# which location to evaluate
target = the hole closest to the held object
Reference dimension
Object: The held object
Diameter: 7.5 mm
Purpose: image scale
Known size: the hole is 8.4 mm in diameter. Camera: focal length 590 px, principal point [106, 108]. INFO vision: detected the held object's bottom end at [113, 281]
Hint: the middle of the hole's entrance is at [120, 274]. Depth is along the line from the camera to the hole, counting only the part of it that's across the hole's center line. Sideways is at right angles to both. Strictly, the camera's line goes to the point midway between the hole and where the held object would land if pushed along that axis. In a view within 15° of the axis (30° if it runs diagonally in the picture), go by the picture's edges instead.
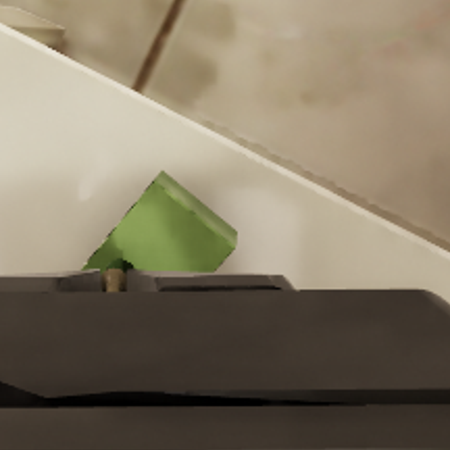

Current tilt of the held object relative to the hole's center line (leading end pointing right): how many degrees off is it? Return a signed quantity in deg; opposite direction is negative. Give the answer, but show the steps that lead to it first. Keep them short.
Leading end at [113, 281]
10 mm back along its center line: [113, 300]
If it were straight, that would be at [104, 296]
The difference has a component of 9.7 px right
At about 4.15 px/mm, that's 9.7 / 4.15 = 2.3 mm
Its tail end leans asin(2.3 / 10) = 13° that way, so its leading end points left
Answer: -13
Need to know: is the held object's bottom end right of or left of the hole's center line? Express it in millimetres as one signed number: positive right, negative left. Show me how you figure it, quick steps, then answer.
Leading end at [113, 281], hole at [120, 274]
Gap along the axis ≈ 6.0 mm
Pushed straight in, it lands at [118, 273]
Its miss has a component of 2.2 px left
Scale that way ≈ 3.74 px/mm
Offset = 2.2 / 3.74 = 0.6 mm
Answer: -0.6
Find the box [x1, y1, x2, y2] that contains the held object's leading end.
[99, 267, 128, 295]
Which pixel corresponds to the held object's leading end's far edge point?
[106, 293]
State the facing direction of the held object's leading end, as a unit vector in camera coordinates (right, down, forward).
[0.01, -0.17, 0.99]
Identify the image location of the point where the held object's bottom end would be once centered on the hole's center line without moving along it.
[115, 282]
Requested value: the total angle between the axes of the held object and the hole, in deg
14°
